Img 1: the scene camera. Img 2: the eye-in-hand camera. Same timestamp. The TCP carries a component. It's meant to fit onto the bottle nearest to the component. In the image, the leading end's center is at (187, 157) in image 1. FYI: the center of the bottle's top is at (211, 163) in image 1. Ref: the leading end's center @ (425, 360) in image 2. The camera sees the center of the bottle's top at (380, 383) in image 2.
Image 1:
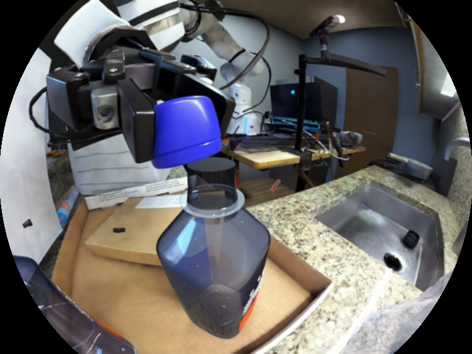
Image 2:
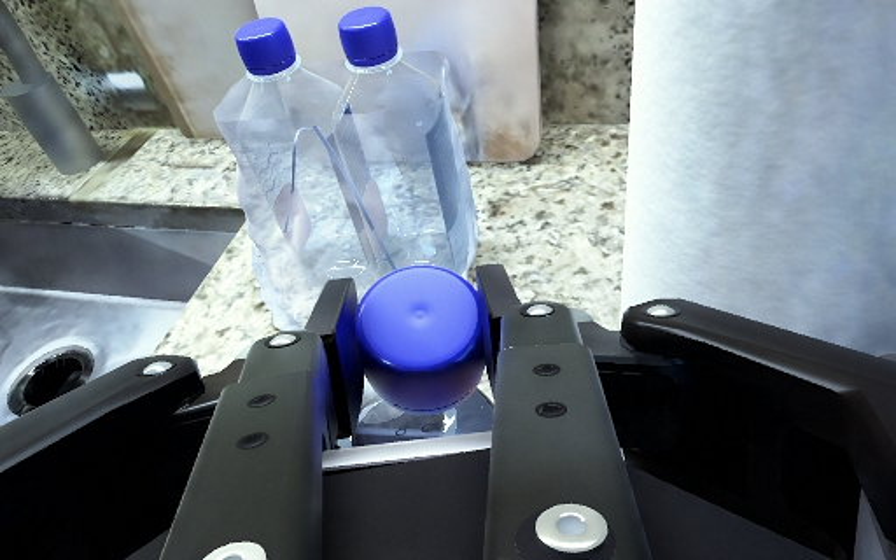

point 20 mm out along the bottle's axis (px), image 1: (210, 119)
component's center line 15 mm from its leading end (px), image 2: (421, 330)
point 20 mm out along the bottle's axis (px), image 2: (359, 333)
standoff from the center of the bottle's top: 5.3 mm
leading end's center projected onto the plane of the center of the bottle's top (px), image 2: (429, 373)
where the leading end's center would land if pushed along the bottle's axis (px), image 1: (188, 169)

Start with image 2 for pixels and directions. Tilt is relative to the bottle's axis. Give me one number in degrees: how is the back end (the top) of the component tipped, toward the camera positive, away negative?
+12°

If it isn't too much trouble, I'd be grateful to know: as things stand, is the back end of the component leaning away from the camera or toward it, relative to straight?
Toward

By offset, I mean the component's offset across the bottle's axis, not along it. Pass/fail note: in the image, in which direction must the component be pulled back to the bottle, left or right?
Left

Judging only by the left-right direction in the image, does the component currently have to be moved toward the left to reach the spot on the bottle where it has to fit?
Yes
